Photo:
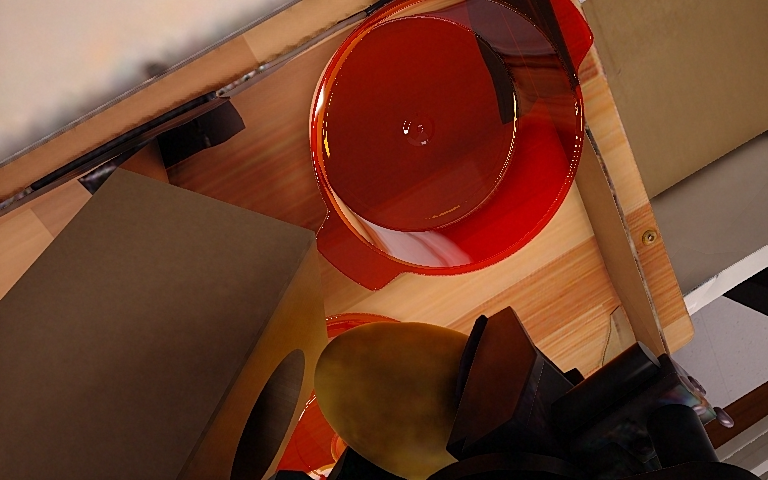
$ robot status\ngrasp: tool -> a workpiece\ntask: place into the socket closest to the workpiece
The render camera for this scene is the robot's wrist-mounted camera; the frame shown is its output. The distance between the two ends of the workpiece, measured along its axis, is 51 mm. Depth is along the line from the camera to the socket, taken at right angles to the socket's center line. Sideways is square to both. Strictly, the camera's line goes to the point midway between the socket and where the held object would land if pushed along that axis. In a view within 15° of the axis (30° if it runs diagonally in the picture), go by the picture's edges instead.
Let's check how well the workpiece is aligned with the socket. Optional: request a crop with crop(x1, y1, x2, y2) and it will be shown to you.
crop(120, 60, 510, 450)
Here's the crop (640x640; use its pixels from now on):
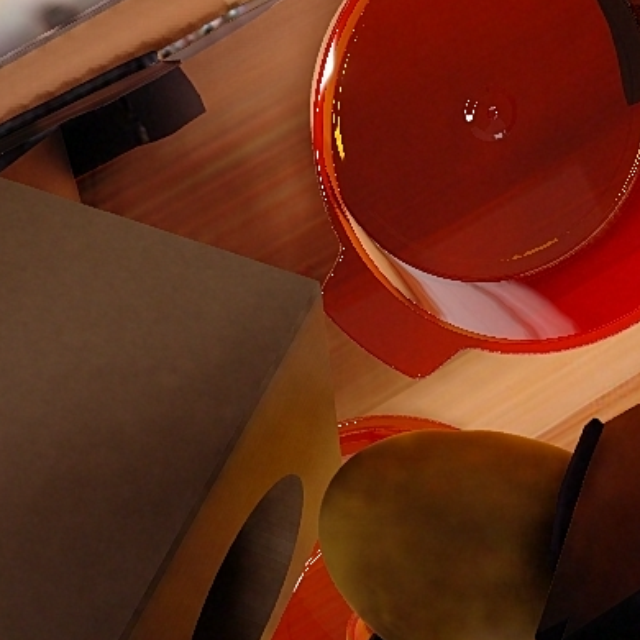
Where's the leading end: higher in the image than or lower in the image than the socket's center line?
higher
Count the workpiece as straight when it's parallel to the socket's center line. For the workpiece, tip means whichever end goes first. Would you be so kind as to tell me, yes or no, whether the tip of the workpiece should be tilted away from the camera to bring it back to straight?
No
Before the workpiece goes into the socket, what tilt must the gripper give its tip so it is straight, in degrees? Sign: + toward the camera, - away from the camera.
+3°
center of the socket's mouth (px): [247, 596]
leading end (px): [326, 497]
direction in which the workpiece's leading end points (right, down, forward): [-0.94, -0.27, 0.22]
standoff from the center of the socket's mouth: 5.4 mm
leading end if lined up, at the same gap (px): [283, 610]
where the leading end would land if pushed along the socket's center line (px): [291, 484]
